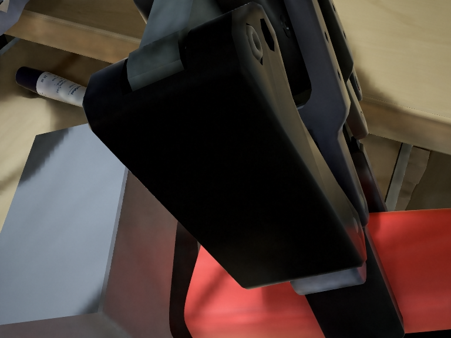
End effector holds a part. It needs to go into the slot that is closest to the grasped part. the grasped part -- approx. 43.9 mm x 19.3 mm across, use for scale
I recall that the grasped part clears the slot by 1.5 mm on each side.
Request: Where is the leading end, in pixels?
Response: (203, 281)

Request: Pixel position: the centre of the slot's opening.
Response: (185, 278)

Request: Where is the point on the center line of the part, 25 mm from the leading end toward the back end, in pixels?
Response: (272, 276)

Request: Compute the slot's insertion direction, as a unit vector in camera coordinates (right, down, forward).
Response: [-0.96, 0.18, 0.23]

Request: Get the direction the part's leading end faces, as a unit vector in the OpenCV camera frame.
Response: [-0.95, 0.13, 0.29]

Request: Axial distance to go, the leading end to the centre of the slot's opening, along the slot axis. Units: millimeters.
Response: 5.2 mm

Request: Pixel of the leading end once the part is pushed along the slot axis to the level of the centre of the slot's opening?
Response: (189, 283)

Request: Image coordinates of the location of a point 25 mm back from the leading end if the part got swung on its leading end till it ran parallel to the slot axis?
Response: (273, 272)

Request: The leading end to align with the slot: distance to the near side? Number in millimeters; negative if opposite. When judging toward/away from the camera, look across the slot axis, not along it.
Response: 4.0

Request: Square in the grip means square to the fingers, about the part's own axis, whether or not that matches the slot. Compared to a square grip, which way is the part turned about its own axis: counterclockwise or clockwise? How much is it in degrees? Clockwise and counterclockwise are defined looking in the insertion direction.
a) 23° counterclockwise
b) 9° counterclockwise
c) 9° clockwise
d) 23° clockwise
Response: b

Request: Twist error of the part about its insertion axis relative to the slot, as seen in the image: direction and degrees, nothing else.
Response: clockwise 14°

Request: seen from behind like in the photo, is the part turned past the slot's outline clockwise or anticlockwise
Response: clockwise

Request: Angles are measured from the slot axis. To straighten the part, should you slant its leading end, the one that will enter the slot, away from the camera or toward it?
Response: toward

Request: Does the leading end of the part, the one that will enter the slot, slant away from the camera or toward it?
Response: away
